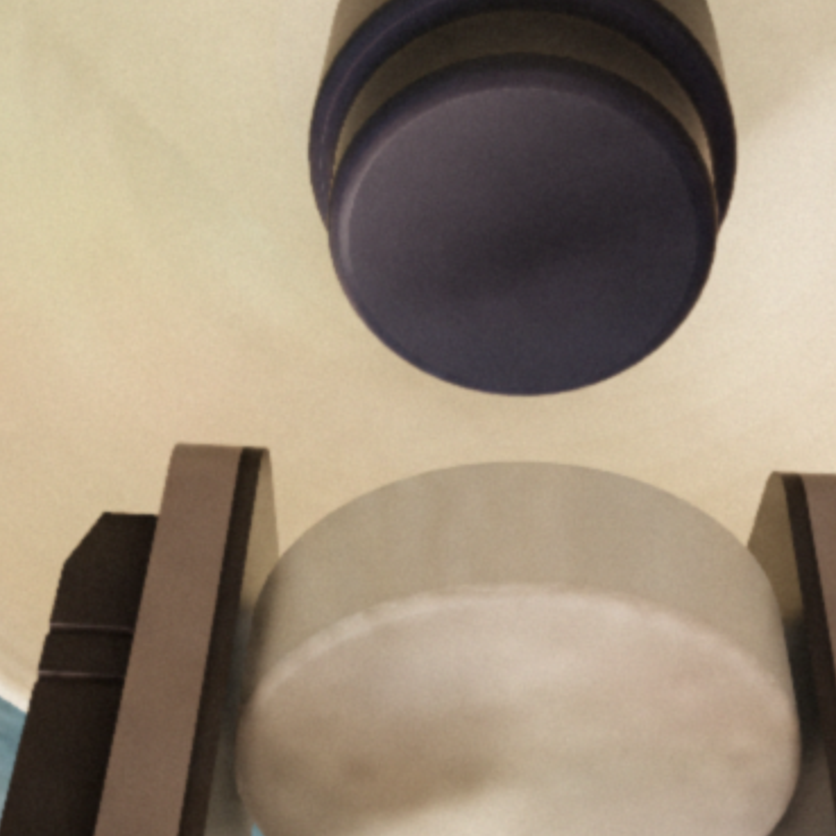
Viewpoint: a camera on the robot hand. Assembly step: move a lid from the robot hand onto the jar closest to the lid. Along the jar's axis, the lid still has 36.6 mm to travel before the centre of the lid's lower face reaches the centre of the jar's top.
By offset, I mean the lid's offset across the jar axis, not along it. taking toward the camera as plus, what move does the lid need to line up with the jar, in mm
+11.5 mm
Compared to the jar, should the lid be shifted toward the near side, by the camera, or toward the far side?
Toward the near side, 11.5 mm.
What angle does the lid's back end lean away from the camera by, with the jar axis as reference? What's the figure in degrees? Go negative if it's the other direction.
+1
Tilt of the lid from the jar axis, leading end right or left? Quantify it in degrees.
1 degree left
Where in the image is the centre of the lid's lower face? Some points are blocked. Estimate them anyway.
[517, 652]
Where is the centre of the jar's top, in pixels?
[523, 251]
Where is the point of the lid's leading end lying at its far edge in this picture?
[517, 804]
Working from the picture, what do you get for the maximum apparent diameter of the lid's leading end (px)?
530
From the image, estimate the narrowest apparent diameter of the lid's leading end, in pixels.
348
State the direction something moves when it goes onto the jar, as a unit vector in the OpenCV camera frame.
[-0.01, -0.72, 0.69]
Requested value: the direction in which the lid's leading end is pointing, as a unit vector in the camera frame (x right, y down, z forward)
[-0.02, -0.73, 0.68]
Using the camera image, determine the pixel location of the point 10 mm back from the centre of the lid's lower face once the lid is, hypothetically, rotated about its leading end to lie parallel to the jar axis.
[516, 756]
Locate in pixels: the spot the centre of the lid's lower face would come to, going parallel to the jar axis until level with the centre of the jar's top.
[518, 357]
